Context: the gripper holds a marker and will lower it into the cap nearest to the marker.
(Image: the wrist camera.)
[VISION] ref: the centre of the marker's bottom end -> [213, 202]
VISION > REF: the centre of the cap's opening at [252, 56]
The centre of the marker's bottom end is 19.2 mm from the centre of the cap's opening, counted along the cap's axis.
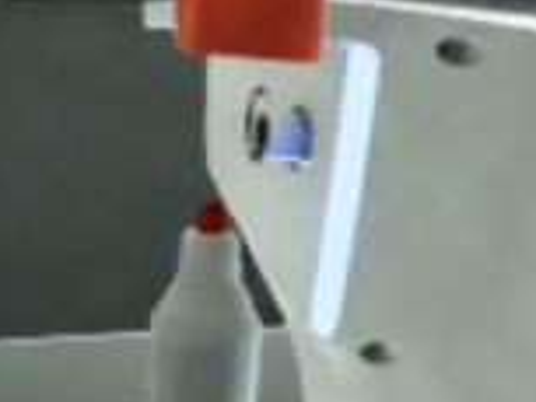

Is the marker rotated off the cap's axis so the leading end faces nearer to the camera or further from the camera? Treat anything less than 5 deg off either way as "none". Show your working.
Leading end at [213, 202]
20 mm back along its center line: [204, 348]
If it were straight, that would be at [203, 350]
The difference has a component of 1.2 px further from the camera
At about 2.11 px/mm, that's 1.2 / 2.11 = 0.6 mm
Its rear end leans asin(0.6 / 20) = 2° that way, so its leading end points nearer to the camera
Final answer: none

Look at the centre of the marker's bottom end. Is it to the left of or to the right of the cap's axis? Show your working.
Leading end at [213, 202], cap at [252, 56]
Gap along the axis ≈ 19.2 mm
Pushed straight in, it lands at [221, 54]
Its miss has a component of 30.6 px to the left
Scale that way ≈ 8.25 px/mm
Offset = 30.6 / 8.25 = 3.7 mm
Final answer: Left

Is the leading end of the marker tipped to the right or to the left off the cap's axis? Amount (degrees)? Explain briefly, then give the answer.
Leading end at [213, 202]
20 mm back along its center line: [204, 348]
If it were straight, that would be at [203, 350]
The difference has a component of 1.0 px to the right
At about 7.54 px/mm, that's 1.0 / 7.54 = 0.1 mm
Its rear end leans asin(0.1 / 20) = 0° that way
Final answer: 0 deg
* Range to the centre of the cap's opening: 13.5 cm
